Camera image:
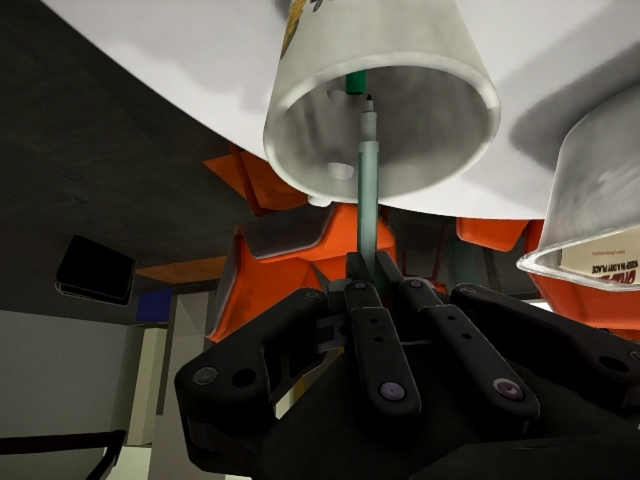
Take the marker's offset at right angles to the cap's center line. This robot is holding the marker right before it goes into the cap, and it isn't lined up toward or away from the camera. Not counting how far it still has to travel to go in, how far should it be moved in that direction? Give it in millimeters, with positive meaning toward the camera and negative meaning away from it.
-9.3 mm
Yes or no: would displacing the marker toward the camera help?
No
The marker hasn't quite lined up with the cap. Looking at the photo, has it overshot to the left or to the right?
It has overshot to the right.
